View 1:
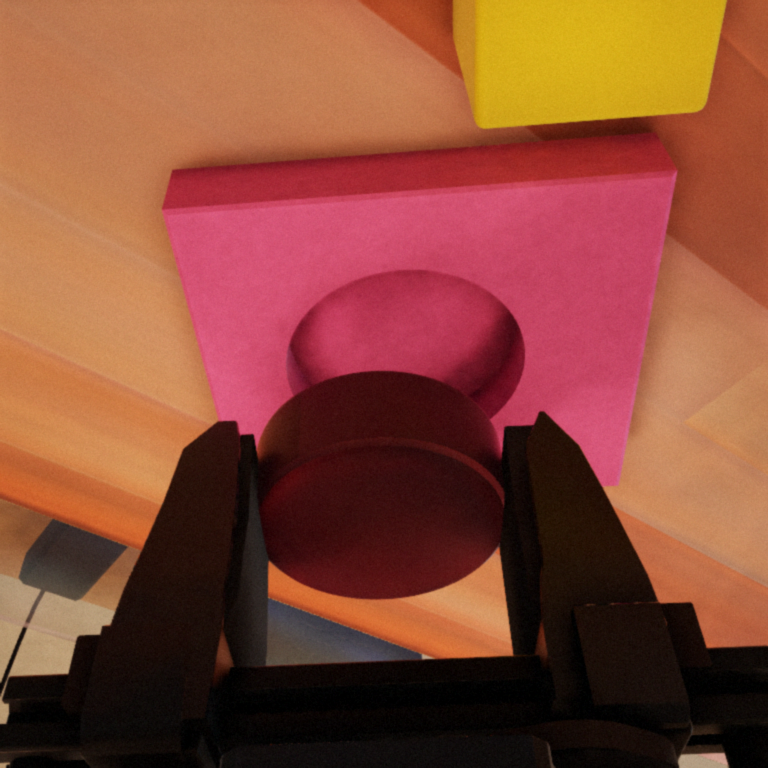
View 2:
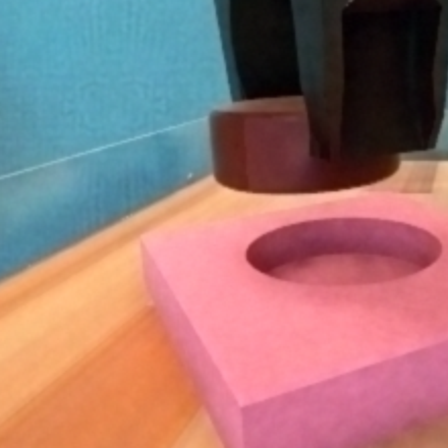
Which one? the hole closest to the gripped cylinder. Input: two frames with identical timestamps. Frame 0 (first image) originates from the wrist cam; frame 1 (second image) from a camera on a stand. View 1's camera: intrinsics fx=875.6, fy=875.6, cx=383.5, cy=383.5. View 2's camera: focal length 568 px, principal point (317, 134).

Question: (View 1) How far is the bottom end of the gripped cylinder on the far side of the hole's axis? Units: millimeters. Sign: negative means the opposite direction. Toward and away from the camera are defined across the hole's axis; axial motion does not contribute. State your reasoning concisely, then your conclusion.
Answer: View 1: leading end at (378, 454), hole at (405, 367)
View 2: leading end at (307, 174), hole at (343, 246)
Let g be the gap along the axis, d the offset away from view 1's camera, and s the offset to the right in view 1
s ≈ -6.0 mm
In view 1 it looks 14.7 mm out along the axis: 0.67 g + 0.74 d + 0.02 s = 14.7
In view 2 it looks 16.3 mm out along the axis: 0.94 g - 0.16 d - 0.3 s = 16.3
Solving: g = 16.3 mm, d = 5.3 mm
Answer: 5.3

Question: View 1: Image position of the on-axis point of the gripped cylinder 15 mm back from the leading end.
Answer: (381, 523)

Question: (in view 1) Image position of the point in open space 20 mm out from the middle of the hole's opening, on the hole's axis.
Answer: (413, 447)

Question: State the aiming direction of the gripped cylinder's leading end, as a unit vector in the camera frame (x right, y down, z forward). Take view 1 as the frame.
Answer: [-0.03, -0.68, 0.73]

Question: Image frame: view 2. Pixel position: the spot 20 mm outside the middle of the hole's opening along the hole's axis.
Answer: (339, 159)

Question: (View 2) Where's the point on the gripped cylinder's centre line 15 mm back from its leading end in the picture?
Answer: (303, 108)

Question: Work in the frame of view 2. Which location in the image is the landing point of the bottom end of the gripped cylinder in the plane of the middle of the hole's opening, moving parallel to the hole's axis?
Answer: (310, 242)

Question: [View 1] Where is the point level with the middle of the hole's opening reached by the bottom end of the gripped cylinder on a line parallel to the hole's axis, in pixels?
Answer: (375, 390)

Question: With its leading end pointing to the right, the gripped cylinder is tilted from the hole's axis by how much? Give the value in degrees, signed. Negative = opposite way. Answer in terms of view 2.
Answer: 1
